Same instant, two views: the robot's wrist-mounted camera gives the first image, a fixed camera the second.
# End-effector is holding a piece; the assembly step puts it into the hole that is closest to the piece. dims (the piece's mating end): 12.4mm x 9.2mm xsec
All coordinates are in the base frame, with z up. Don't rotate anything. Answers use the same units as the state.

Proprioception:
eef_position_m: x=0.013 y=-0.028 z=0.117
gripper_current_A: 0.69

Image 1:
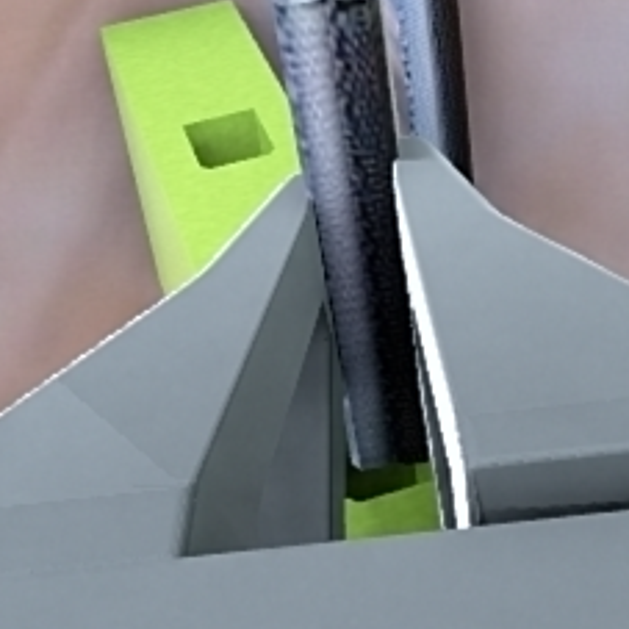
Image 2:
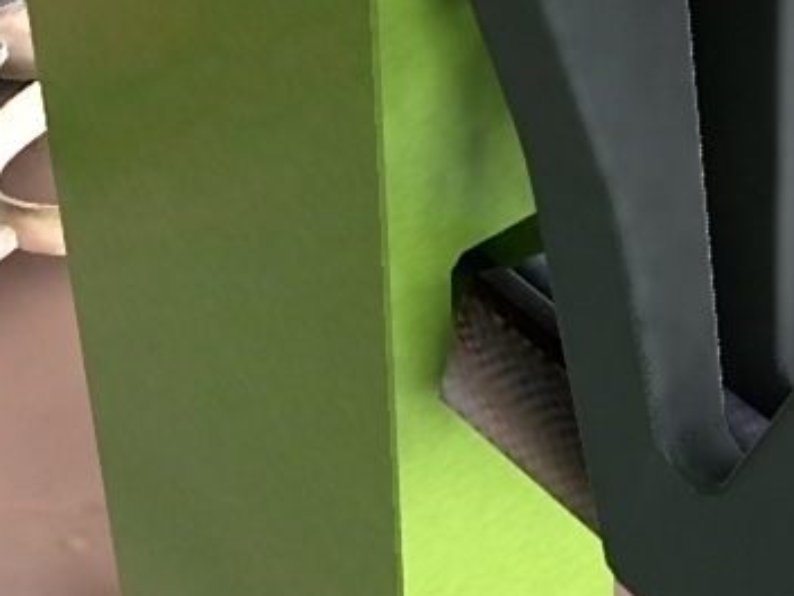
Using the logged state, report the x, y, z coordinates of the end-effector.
x=0.013 y=-0.028 z=0.117
